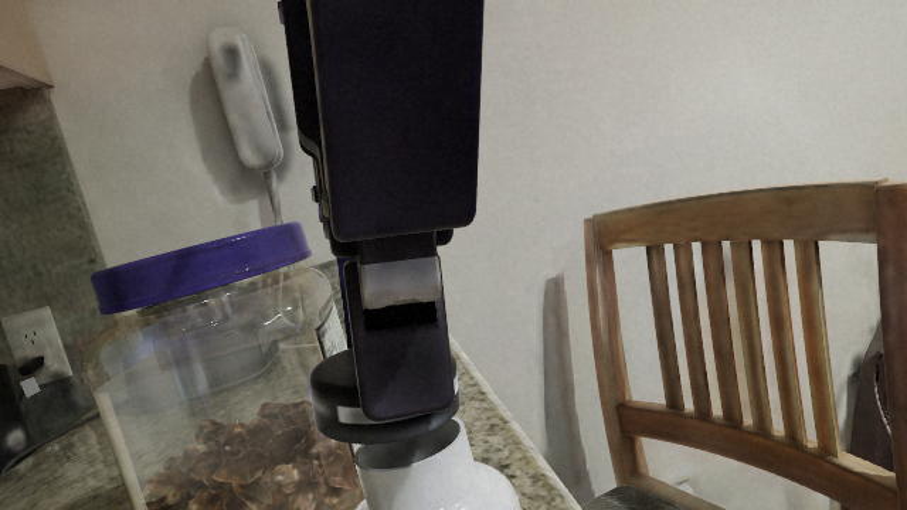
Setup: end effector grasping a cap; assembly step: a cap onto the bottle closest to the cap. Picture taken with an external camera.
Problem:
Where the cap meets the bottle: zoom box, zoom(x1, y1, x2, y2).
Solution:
zoom(220, 260, 470, 510)
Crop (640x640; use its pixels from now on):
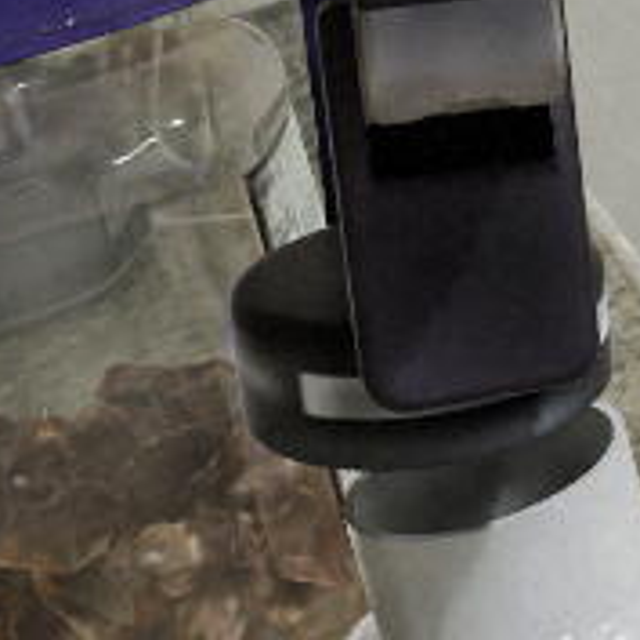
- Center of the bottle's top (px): (484, 462)
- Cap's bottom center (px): (429, 384)
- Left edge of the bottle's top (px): (341, 510)
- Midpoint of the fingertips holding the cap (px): (446, 308)
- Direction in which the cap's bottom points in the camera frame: [0.08, 0.98, 0.16]
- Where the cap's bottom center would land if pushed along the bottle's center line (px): (452, 464)
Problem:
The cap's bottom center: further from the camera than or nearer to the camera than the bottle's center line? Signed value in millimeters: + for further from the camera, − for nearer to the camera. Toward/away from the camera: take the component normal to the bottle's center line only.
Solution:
2.3
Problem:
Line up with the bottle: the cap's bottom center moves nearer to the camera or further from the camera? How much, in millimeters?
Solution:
2.3 mm nearer
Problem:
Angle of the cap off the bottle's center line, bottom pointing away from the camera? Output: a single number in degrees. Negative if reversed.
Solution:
5
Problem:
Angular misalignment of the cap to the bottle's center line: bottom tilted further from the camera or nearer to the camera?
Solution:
Further
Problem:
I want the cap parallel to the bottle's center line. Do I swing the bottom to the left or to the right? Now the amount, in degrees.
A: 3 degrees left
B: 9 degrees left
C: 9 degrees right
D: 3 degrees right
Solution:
C
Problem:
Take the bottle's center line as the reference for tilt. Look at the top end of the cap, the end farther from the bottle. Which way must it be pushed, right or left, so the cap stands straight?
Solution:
Left
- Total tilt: 10 degrees
